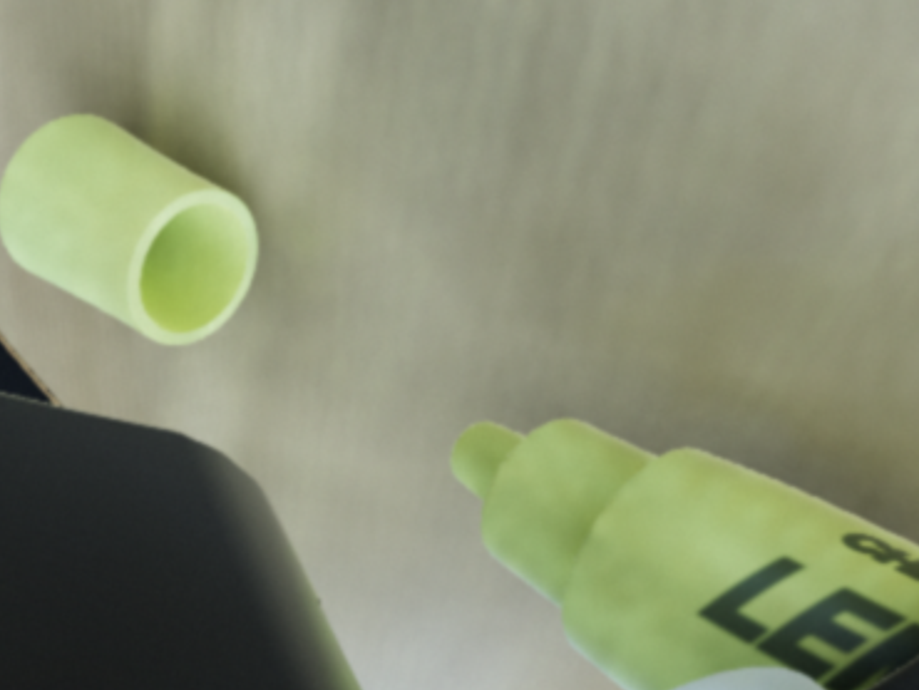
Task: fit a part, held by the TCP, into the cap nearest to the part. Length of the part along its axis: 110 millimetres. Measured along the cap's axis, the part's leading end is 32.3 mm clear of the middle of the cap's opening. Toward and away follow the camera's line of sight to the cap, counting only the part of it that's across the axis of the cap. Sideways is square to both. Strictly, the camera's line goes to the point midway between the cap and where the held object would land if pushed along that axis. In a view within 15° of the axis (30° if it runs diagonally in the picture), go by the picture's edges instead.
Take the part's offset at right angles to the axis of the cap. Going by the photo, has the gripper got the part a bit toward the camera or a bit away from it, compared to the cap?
A bit away from the camera, 2 mm.
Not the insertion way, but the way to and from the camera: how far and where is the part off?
2 mm too far from the camera
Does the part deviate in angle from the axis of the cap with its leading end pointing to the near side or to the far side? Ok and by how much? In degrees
9.2° to the far side
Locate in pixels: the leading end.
(457, 439)
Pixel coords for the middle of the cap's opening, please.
(195, 268)
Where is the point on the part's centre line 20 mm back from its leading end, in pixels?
(652, 558)
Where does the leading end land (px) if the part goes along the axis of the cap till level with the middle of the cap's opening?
(198, 296)
